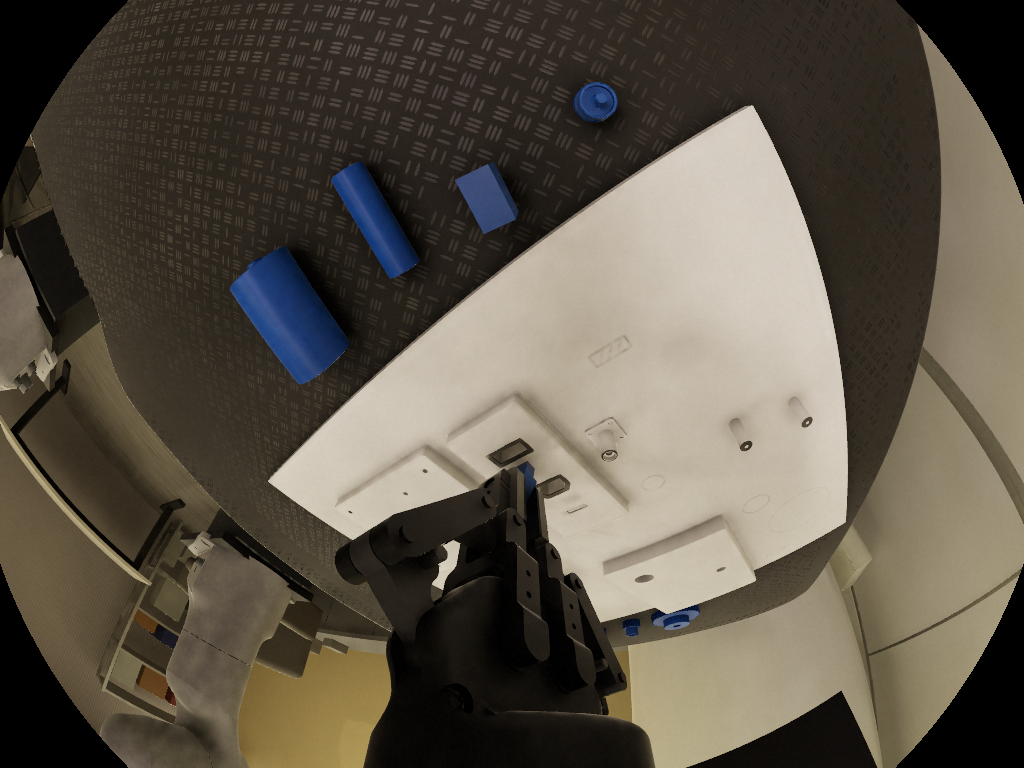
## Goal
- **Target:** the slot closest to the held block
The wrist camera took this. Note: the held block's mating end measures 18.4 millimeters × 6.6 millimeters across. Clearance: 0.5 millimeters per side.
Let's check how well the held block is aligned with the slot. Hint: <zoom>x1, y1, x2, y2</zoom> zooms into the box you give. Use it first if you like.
<zoom>460, 400, 560, 500</zoom>
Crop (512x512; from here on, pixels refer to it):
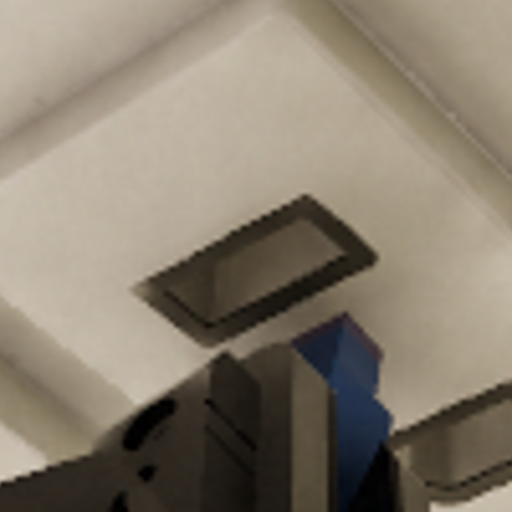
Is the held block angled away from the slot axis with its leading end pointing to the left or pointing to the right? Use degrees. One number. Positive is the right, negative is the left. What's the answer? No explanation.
5
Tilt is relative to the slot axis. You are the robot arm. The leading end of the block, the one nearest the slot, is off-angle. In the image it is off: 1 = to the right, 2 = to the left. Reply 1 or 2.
1
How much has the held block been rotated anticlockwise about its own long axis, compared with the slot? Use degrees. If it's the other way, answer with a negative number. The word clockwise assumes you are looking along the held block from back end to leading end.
0
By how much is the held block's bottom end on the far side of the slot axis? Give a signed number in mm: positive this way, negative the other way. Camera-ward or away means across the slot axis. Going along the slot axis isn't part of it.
9.2
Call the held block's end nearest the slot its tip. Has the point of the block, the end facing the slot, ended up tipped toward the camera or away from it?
Away from it
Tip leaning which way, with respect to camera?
Away from the camera.
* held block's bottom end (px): [296, 367]
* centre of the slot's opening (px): [254, 274]
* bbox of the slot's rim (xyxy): [170, 219, 345, 326]
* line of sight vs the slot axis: 47 degrees
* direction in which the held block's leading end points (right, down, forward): [0.14, -0.46, 0.88]
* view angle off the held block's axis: 42 degrees
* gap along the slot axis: 4.2 mm
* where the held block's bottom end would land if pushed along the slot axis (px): [298, 337]
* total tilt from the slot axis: 9 degrees
